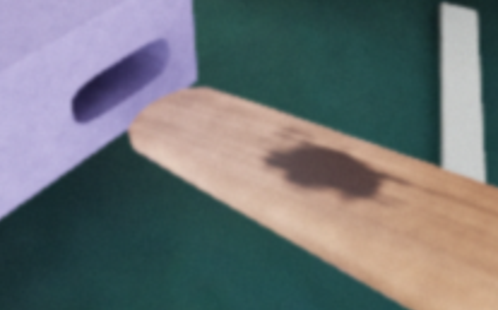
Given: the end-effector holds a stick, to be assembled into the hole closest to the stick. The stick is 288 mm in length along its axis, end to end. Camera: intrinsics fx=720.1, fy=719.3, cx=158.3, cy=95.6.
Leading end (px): (151, 107)
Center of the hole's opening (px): (123, 80)
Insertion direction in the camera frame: [-0.71, -0.38, 0.59]
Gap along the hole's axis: 6.9 mm
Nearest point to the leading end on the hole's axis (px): (147, 92)
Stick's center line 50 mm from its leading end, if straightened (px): (369, 228)
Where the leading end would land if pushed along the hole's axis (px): (127, 94)

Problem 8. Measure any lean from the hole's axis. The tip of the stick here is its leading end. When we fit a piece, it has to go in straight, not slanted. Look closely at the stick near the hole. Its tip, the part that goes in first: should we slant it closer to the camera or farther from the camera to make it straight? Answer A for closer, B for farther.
A

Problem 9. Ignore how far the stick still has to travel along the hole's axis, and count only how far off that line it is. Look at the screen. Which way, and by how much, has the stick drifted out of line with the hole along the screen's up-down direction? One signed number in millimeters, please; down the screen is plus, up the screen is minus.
+2.2 mm

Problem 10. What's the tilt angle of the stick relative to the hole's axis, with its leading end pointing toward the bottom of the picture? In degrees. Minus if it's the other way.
3

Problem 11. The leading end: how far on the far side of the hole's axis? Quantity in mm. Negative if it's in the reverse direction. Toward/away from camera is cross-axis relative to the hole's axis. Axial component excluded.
3.6

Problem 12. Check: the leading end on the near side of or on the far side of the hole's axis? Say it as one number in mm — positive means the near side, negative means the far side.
-3.6
